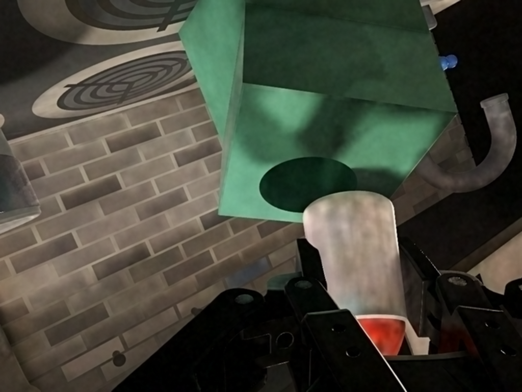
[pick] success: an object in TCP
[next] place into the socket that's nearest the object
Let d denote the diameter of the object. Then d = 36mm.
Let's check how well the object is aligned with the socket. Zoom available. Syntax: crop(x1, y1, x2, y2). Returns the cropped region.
crop(170, 72, 490, 392)
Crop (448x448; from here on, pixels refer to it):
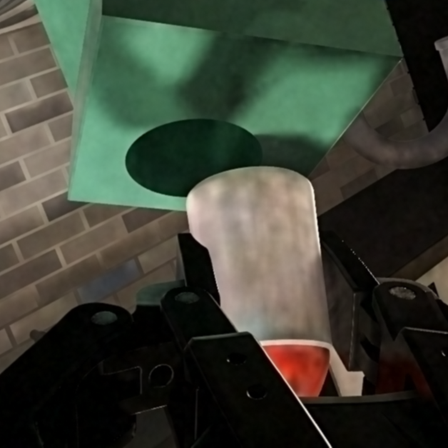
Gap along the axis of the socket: 5.9 mm
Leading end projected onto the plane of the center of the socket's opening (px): (245, 174)
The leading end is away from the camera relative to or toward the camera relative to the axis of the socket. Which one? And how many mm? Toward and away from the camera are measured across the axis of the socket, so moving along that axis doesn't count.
Away, 9.4 mm
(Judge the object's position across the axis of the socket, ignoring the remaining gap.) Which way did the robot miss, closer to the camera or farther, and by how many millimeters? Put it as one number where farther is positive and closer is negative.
+9.4 mm
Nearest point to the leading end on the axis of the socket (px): (194, 179)
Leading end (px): (247, 191)
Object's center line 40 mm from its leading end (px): (265, 332)
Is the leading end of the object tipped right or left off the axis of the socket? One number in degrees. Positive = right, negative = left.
0
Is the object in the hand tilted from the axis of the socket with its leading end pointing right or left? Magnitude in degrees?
0°
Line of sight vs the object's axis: 66°
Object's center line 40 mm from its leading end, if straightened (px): (265, 327)
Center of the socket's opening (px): (193, 161)
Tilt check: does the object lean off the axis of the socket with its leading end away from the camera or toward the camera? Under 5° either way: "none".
Toward
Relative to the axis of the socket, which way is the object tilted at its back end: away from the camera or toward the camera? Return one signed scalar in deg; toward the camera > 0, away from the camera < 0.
-7
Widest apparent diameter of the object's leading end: 126 px
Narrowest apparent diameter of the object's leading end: 50 px
